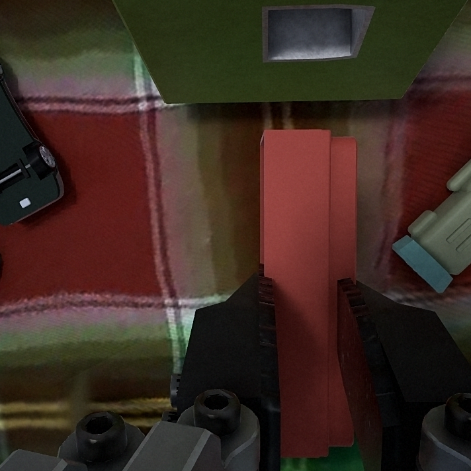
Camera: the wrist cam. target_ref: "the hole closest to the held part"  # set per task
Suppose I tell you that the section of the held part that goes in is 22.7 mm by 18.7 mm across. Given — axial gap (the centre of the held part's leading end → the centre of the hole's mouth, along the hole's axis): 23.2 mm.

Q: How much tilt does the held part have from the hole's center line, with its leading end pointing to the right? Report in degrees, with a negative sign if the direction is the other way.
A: 1
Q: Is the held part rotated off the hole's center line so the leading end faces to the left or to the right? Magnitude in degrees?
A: 1 deg right
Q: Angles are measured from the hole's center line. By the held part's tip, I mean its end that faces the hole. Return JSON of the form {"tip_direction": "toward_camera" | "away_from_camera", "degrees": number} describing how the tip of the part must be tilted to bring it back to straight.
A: {"tip_direction": "away_from_camera", "degrees": 9}
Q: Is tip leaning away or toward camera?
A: toward
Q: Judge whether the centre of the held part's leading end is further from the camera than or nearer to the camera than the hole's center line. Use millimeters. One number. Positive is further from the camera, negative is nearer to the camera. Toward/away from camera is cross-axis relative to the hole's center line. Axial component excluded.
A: -2
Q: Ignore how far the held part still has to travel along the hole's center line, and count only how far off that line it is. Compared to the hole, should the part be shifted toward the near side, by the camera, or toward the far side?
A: Toward the far side, 2 mm.
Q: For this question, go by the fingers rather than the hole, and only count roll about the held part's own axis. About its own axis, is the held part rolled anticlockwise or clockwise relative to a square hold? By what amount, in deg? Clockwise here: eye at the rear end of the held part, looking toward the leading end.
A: 2 deg clockwise
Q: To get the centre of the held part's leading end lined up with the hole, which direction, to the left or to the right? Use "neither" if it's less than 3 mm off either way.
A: neither
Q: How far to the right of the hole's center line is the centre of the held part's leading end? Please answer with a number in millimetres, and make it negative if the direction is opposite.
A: -2
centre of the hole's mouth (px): [313, 36]
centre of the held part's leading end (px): [305, 136]
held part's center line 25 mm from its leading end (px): [304, 251]
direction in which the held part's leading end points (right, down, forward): [0.00, -1.00, -0.08]
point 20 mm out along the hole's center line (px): [314, 124]
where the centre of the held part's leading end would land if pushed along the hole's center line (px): [304, 33]
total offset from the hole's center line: 3 mm
